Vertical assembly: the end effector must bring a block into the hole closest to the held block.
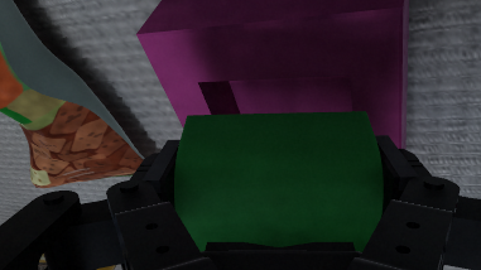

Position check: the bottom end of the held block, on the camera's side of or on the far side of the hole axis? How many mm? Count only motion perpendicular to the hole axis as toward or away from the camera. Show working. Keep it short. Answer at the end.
Leading end at (275, 182), hole at (283, 136)
Gap along the axis ≈ 33.8 mm
Pushed straight in, it lands at (294, 123)
Its miss has a component of 15.2 px towards the camera
Scale that way ≈ 1.54 px/mm
Offset = 15.2 / 1.54 = 9.9 mm
=> 9.9 mm to the camera's side
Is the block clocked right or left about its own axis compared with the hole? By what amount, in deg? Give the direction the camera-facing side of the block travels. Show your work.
Across its leading end, its midline runs from (197, 183) to (355, 181)
Matched to the hole, that would run from (200, 194) to (356, 169)
So it's rolled about 11° right
=> 11° right
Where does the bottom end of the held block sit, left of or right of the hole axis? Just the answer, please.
right
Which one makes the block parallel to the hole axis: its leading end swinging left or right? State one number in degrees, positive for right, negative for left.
12
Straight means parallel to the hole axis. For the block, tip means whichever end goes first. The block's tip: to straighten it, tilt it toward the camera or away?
Toward, by 16°.
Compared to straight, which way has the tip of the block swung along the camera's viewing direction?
Away from the camera
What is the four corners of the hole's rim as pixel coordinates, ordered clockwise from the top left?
(197, 82), (349, 75), (359, 184), (238, 178)
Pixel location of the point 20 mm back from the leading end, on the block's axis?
(276, 217)
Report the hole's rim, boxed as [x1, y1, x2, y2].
[197, 75, 359, 184]
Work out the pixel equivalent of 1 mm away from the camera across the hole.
1.5
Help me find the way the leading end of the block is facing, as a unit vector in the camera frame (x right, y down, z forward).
[0.05, -0.65, 0.76]
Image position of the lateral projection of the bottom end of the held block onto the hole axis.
(264, 193)
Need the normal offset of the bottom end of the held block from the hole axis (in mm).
10.3
